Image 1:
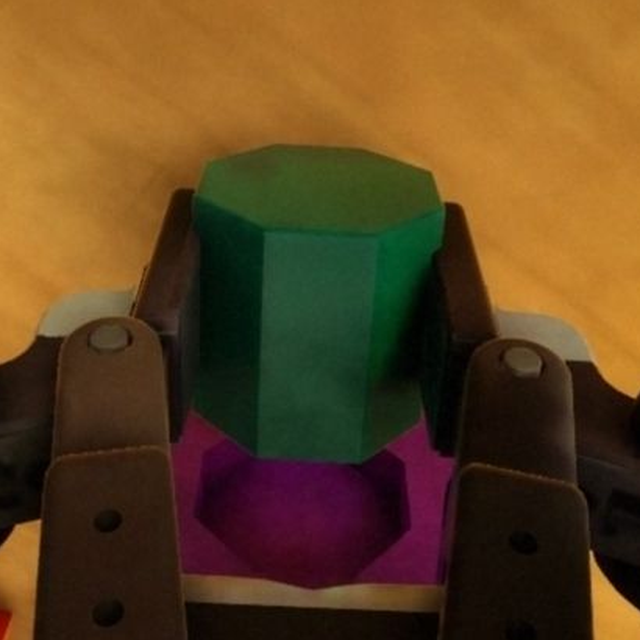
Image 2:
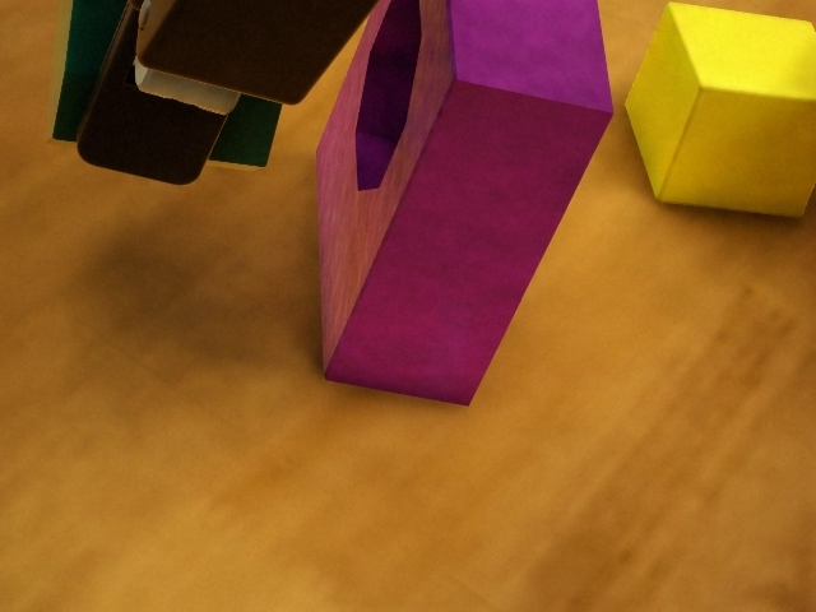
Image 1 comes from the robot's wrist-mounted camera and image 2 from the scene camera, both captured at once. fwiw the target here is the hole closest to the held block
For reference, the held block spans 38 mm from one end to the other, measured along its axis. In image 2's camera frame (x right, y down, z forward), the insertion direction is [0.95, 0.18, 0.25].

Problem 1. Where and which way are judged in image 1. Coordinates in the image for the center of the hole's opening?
[304, 488]
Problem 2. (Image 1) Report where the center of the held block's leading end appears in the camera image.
[308, 391]
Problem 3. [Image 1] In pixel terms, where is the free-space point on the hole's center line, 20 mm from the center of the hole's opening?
[310, 399]
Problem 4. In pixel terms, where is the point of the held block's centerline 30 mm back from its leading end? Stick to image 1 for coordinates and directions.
[318, 229]
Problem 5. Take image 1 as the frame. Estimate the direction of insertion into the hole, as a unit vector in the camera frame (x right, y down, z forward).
[-0.04, 0.90, 0.44]
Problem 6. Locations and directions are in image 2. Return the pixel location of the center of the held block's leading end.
[272, 65]
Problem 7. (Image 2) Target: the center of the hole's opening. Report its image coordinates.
[387, 86]
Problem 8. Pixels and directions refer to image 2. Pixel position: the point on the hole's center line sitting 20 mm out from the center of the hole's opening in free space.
[280, 63]
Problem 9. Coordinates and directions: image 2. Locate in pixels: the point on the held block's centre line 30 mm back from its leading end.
[106, 42]
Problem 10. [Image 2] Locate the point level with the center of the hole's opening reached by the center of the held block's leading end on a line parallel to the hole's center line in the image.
[386, 89]
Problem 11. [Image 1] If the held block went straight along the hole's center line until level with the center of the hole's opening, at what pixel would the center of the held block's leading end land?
[302, 485]
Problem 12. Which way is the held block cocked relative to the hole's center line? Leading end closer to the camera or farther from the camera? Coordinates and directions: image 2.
closer
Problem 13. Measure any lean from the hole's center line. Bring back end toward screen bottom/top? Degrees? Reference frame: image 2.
Toward screen top, 4°
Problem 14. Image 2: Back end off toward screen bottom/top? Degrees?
Toward screen bottom, 4°
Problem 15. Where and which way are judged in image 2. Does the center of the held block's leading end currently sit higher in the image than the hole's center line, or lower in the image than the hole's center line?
lower
